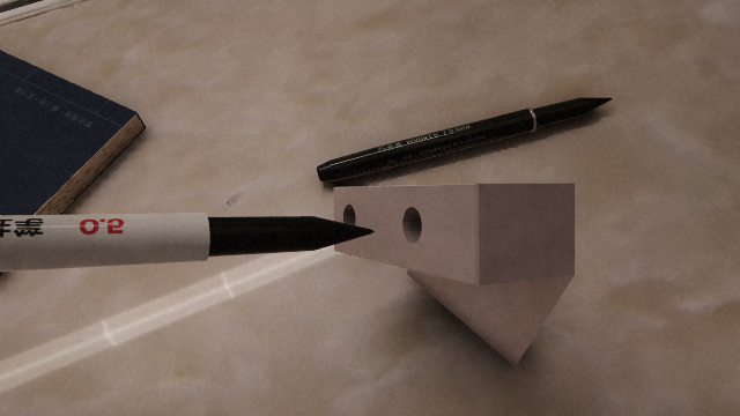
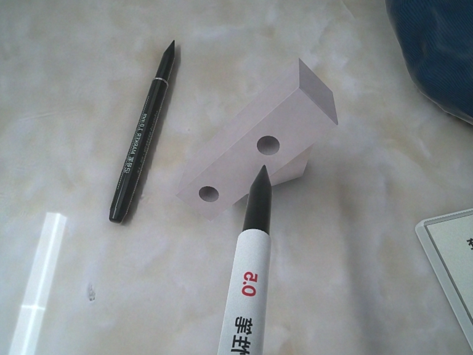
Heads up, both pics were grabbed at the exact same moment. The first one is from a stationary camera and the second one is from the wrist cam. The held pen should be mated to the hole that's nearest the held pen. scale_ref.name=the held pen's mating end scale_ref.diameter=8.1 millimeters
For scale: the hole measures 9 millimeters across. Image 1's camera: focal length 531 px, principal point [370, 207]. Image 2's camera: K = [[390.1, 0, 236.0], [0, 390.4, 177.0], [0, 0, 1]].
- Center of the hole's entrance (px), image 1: [411, 225]
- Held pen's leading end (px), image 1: [374, 231]
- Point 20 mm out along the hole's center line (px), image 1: [337, 228]
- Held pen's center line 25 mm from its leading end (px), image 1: [274, 234]
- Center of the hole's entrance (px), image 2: [268, 145]
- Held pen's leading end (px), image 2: [264, 164]
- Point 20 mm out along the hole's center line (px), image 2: [265, 176]
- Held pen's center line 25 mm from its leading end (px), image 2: [258, 208]
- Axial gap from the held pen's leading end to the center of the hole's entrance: 9.1 mm
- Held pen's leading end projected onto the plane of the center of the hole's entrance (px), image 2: [265, 151]
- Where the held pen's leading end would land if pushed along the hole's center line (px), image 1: [406, 229]
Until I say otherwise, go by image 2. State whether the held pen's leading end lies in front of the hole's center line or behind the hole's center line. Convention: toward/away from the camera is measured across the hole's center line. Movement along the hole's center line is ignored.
Behind
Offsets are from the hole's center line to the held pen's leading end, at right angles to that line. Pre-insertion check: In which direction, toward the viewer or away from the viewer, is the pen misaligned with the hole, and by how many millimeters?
Away from the viewer, 2.9 mm
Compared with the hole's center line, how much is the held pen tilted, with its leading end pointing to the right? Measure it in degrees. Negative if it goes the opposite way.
1
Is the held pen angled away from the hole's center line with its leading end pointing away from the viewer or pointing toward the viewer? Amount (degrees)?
0 degrees
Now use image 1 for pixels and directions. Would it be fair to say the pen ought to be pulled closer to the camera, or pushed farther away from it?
pulled
